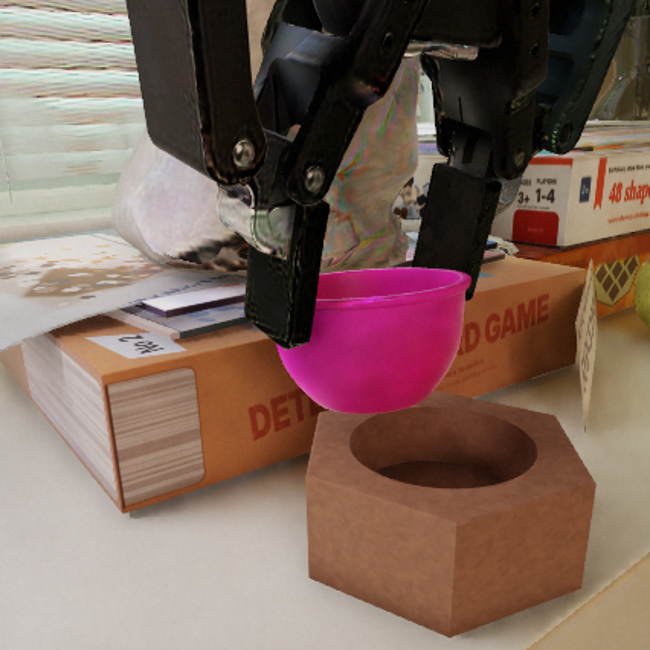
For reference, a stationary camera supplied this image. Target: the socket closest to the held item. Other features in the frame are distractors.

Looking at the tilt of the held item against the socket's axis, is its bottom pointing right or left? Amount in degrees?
4 degrees right
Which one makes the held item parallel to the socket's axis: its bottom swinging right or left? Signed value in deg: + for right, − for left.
-4
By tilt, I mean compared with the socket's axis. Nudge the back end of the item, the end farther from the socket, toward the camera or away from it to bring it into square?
Toward the camera
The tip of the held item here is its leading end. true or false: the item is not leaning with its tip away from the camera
true
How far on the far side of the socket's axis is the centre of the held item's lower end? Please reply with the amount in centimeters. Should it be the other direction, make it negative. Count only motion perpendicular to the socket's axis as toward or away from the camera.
+0.07
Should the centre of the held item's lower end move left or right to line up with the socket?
right
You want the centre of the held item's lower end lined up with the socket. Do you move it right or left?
right
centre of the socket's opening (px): (440, 442)
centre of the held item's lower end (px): (371, 396)
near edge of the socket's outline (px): (444, 488)
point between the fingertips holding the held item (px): (361, 322)
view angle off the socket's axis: 64 degrees
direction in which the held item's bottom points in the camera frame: [0.08, 0.96, 0.28]
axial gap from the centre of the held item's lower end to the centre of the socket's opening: 1.42 cm
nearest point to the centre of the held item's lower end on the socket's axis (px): (442, 399)
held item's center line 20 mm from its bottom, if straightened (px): (371, 332)
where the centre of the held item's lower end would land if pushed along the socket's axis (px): (371, 438)
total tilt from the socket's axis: 6 degrees
